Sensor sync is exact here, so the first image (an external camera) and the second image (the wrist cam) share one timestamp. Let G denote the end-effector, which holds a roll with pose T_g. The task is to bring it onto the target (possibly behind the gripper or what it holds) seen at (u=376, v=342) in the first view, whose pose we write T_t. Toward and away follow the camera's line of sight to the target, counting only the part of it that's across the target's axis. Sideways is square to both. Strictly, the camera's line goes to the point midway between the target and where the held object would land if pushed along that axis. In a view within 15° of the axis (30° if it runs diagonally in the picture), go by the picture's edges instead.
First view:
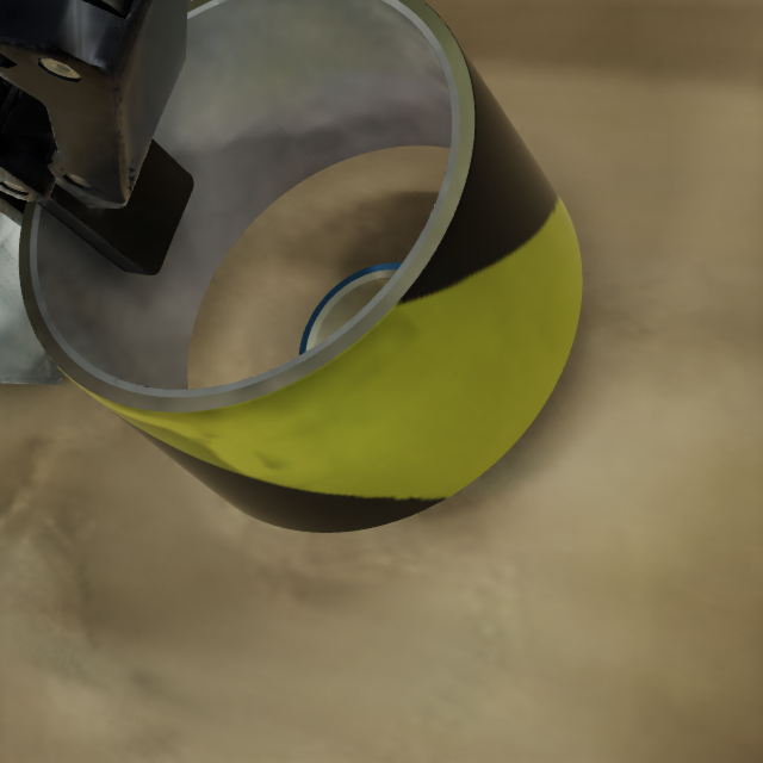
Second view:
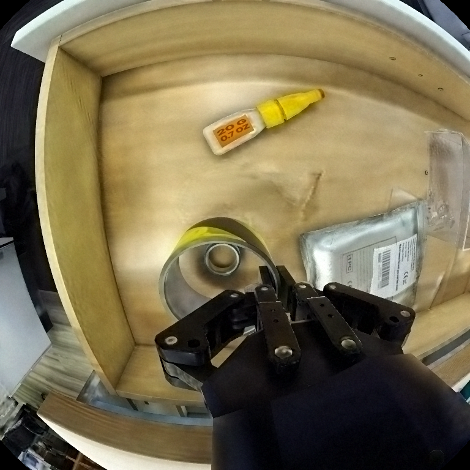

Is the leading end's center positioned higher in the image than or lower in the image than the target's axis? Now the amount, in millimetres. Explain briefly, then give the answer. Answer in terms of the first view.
Leading end at [366, 321], target at [376, 342]
Gap along the axis ≈ 6.3 mm
Pushed straight on, it lands at [381, 334]
Its miss has a component of 8.8 px up in the image
Scale that way ≈ 5.18 px/mm
Offset = 8.8 / 5.18 = 1.7 mm
So: 1.7 mm higher
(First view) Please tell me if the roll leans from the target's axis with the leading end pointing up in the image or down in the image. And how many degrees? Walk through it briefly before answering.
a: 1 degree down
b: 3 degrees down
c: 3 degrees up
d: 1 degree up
Leading end at [366, 321]
50 mm back along its center line: [241, 185]
If it were straight, that would be at [235, 198]
The difference has a component of 13.9 px up in the image
At about 5.99 px/mm, that's 13.9 / 5.99 = 2.3 mm
Its back end leans asin(2.3 / 50) = 3° that way, so its leading end points down in the image
So: b
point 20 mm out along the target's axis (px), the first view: [329, 298]
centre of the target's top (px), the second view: [222, 259]
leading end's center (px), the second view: [221, 263]
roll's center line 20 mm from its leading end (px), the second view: [220, 274]
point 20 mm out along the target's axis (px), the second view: [221, 268]
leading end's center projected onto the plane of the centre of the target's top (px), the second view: [221, 261]
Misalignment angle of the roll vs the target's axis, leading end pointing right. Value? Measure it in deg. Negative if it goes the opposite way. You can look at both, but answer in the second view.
0
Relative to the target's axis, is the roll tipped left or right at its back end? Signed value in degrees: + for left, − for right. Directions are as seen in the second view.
0
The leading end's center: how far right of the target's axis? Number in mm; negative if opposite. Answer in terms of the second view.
-0.2
